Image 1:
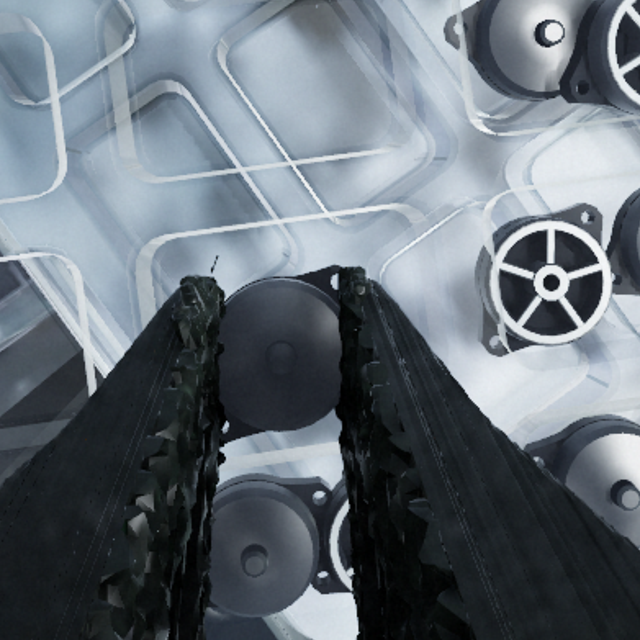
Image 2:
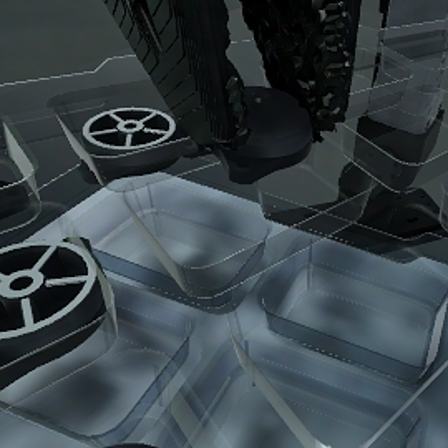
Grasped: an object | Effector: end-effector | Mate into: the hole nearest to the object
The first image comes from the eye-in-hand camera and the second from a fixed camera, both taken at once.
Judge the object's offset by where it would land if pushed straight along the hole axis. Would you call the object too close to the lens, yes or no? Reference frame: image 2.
No
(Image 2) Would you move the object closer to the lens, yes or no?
Yes
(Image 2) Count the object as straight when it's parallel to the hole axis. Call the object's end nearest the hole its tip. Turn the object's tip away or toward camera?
toward
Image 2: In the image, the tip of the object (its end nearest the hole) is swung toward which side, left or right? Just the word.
left
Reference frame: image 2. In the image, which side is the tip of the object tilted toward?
Left
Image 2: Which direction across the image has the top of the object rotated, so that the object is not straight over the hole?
Right
